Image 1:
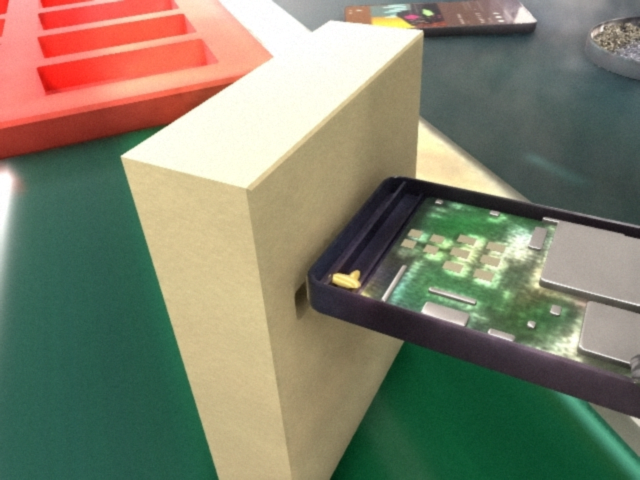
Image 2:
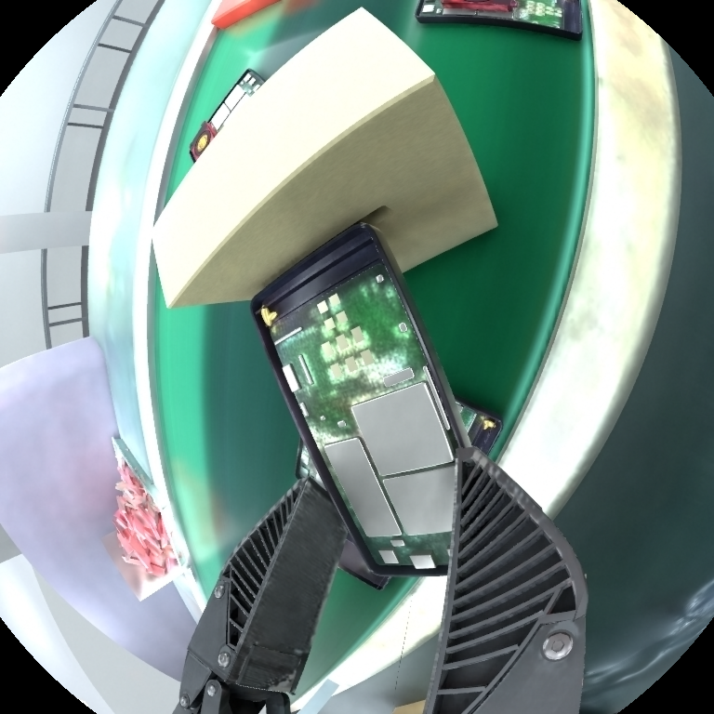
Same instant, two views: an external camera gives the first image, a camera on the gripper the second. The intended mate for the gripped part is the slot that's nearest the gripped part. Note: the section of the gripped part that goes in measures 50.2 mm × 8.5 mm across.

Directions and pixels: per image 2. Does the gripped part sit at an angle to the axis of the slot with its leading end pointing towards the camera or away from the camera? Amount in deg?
0 degrees
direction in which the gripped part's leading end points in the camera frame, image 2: [-0.39, -0.92, 0.01]
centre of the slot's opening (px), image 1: (345, 245)
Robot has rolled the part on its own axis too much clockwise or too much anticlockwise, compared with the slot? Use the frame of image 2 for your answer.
clockwise
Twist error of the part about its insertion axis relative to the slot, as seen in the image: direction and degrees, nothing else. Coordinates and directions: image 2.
clockwise 2°
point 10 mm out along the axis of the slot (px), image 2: (335, 278)
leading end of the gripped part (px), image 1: (349, 233)
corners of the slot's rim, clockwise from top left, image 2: (263, 288), (383, 204), (396, 212), (281, 287)
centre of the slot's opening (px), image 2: (323, 251)
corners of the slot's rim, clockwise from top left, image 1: (384, 181), (384, 208), (297, 323), (294, 294)
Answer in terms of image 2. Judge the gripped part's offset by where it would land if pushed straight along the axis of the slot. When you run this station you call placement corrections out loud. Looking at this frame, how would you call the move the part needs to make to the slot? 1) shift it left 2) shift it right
2
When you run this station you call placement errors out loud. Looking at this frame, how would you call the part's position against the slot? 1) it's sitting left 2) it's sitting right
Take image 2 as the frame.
1
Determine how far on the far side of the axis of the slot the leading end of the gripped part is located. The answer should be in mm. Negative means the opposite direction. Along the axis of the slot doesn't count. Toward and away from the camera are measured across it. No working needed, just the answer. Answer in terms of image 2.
-4
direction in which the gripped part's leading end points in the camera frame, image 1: [-0.89, -0.24, 0.39]
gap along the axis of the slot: 3 mm
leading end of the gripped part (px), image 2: (305, 263)
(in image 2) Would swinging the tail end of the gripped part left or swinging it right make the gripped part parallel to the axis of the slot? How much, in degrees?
left, 1 degree
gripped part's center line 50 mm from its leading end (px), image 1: (568, 290)
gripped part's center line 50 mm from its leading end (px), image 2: (371, 418)
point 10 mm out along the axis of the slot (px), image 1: (381, 255)
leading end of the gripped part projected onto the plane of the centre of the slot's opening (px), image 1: (338, 230)
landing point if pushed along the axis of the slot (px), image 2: (301, 255)
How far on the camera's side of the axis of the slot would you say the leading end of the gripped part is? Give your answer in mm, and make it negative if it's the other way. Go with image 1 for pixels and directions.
7
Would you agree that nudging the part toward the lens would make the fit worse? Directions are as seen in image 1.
Yes
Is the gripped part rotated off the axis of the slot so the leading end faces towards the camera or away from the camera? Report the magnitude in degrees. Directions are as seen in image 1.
towards, 1 degree
